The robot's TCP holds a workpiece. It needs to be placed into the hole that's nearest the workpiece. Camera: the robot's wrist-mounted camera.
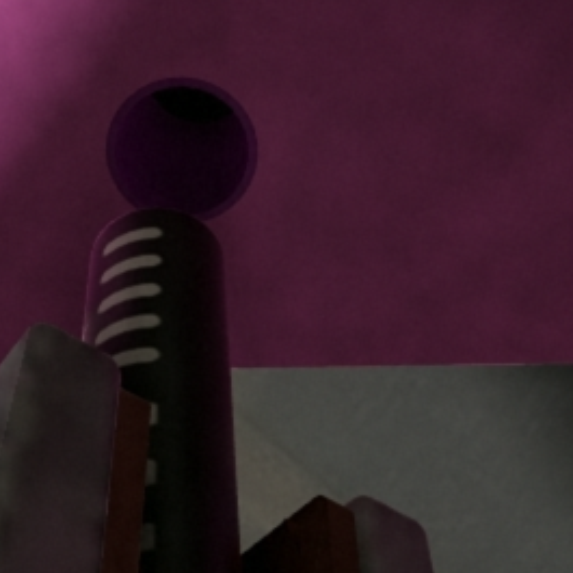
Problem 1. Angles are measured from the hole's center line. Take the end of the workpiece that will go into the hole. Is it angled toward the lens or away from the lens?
Toward the lens

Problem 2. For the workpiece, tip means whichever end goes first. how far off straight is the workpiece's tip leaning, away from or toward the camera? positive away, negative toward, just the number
-6°

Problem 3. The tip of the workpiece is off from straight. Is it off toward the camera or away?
toward

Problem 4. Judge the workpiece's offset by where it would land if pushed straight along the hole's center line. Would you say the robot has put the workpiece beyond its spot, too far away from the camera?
No

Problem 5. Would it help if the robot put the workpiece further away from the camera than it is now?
Yes

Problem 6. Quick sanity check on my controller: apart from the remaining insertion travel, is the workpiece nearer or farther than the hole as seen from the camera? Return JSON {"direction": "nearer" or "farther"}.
{"direction": "nearer"}

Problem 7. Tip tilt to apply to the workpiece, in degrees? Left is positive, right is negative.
-6°
